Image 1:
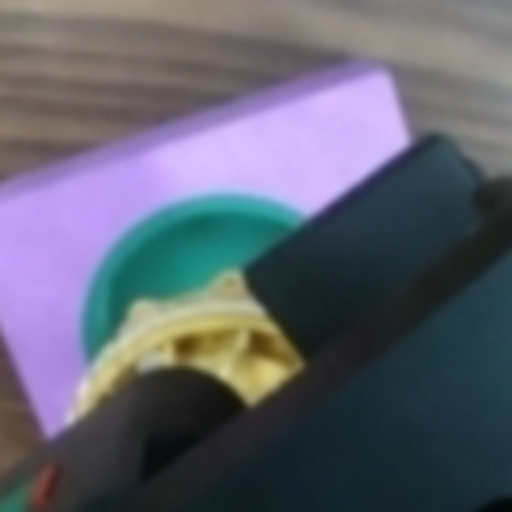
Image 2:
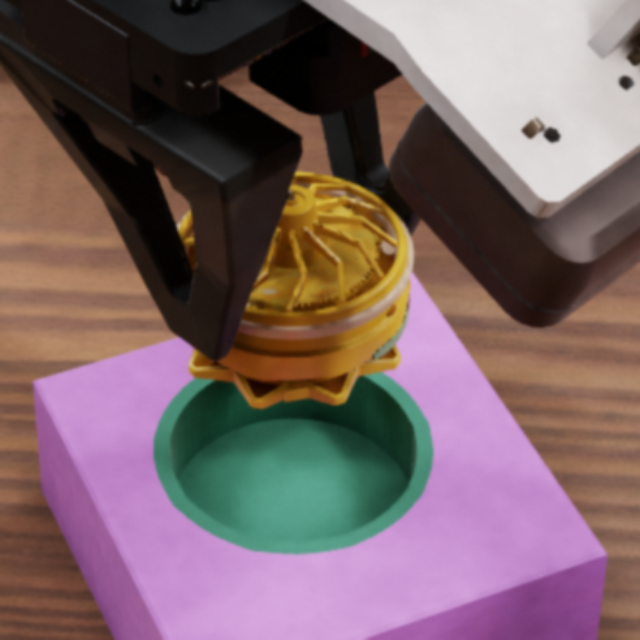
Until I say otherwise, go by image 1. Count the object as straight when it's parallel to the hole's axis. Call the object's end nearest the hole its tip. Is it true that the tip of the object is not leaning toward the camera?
Yes
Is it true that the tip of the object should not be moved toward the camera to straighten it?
No
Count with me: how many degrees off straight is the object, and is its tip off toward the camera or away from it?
3 degrees, away from the camera.
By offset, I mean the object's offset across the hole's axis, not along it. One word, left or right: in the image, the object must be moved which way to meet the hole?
right
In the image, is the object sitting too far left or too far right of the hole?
Left
